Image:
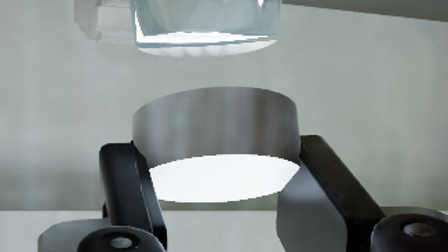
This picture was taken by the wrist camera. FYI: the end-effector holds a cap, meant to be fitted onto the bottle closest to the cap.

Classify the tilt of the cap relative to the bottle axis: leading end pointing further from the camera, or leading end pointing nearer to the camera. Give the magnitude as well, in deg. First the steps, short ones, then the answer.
If it were straight, the cap would be seen about 81° from end-on
It's seen about 70° from end-on
Its rear end leans 81 - 70 = 11° nearer to the camera, so its leading end points further from the camera
So: 11° further
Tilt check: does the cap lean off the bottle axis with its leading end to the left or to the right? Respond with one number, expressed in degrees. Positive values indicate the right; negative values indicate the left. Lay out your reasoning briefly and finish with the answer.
Leading end at (212, 117)
10 mm back along its center line: (216, 169)
If it were straight, that would be at (215, 172)
The difference has a component of 1.9 px to the right
At about 5.67 px/mm, that's 1.9 / 5.67 = 0.3 mm
Its rear end leans asin(0.3 / 10) = 2° that way, so its leading end points to the left
So: -2
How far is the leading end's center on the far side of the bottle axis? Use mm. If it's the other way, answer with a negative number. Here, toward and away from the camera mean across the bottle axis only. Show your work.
Leading end at (212, 117), bottle at (206, 42)
Gap along the axis ≈ 12.8 mm
Pushed straight on, it lands at (210, 48)
Its miss has a component of 6.7 px further from the camera
Scale that way ≈ 1.27 px/mm
Offset = 6.7 / 1.27 = 5.3 mm
So: 5.3
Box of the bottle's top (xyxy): [135, 23, 279, 57]
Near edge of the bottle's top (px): (205, 24)
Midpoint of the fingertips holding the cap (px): (209, 185)
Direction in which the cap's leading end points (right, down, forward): [-0.01, -0.95, 0.31]
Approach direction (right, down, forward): [-0.02, -0.99, 0.12]
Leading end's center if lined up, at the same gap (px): (209, 113)
